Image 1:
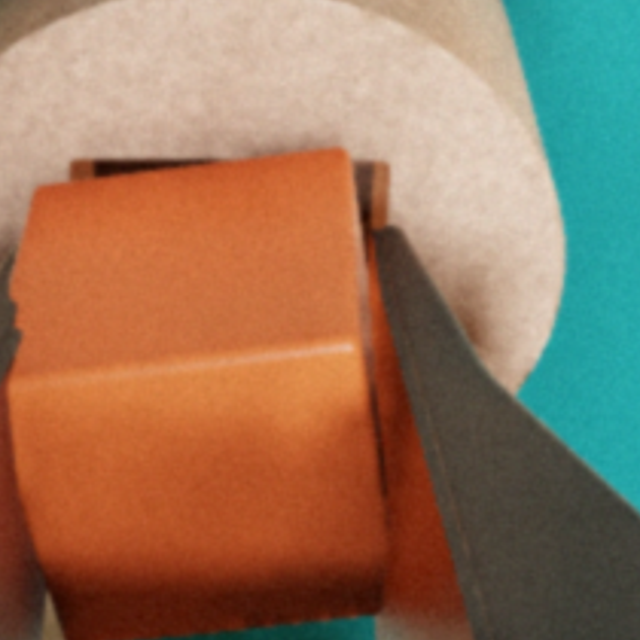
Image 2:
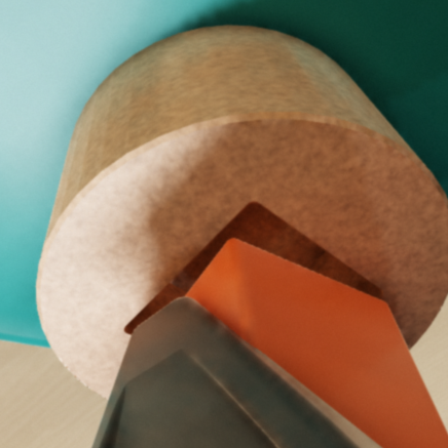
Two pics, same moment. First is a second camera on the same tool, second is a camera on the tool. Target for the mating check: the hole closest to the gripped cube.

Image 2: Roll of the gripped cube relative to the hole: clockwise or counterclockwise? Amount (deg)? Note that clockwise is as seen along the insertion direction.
9 degrees counterclockwise

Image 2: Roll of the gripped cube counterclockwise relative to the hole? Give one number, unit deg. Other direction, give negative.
9

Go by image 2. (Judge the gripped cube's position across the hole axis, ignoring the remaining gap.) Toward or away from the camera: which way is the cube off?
Away from the camera

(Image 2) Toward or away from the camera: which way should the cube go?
Toward the camera

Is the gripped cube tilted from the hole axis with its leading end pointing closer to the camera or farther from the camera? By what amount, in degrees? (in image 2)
2 degrees closer

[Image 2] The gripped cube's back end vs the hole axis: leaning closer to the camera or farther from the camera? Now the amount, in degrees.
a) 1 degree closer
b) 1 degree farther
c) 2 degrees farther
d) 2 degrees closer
c

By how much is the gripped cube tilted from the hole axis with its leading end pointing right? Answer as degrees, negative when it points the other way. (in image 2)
1

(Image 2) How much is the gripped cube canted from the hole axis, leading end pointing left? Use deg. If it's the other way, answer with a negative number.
-1

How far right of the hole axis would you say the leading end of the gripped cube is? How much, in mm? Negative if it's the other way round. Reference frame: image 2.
-0.4
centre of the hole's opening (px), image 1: (231, 289)
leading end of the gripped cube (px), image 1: (217, 292)
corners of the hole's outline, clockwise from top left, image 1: (67, 158), (391, 160), (376, 404), (87, 405)
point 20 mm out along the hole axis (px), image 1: (227, 430)
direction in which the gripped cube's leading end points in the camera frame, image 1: [-0.01, -0.53, 0.85]
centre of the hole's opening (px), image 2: (256, 311)
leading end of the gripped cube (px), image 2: (257, 331)
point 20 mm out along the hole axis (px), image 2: (281, 421)
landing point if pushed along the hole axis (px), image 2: (255, 320)
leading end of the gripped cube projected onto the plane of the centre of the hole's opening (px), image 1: (218, 276)

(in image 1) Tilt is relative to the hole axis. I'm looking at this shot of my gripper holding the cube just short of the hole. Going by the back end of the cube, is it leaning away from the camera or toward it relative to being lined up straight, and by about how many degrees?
Toward the camera, 2°

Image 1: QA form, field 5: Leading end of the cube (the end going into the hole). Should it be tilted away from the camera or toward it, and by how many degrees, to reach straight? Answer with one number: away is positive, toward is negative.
-2°
